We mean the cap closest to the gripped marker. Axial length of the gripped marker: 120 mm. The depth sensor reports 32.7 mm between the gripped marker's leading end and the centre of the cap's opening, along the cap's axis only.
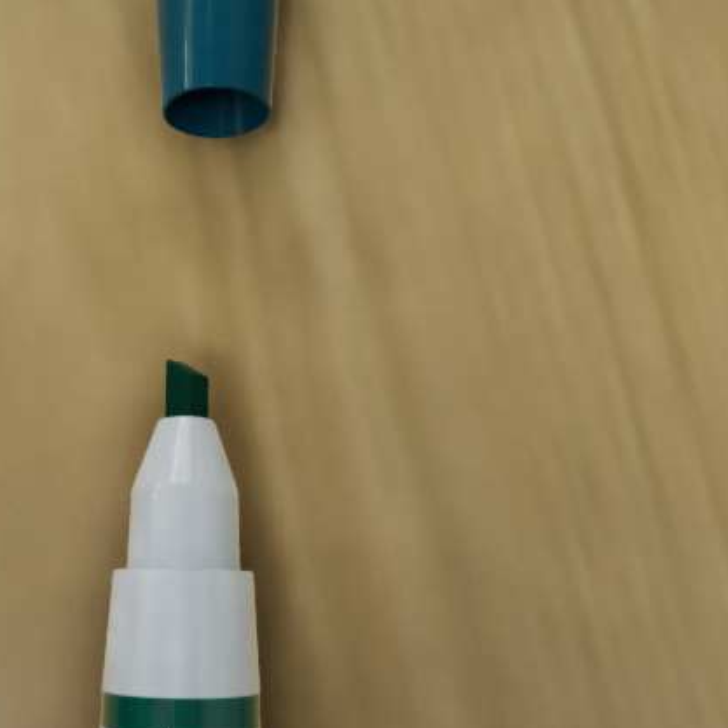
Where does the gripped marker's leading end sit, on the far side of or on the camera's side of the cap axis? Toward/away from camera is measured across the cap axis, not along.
camera's side
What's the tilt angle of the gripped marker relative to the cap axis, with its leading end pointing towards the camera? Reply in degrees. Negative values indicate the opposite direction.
-1.3
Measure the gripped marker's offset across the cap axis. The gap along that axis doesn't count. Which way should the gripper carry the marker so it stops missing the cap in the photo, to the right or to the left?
It should carry it to the right.
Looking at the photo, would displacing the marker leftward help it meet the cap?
No
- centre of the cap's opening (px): (216, 113)
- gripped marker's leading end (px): (182, 358)
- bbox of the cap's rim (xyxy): [165, 87, 267, 137]
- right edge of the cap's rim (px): (267, 113)
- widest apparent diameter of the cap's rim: 103 px
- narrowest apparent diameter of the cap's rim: 50 px
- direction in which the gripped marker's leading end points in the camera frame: [0.02, -0.98, 0.19]
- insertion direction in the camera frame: [0.00, -0.99, 0.17]
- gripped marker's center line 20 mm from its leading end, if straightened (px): (181, 530)
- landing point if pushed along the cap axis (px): (184, 99)
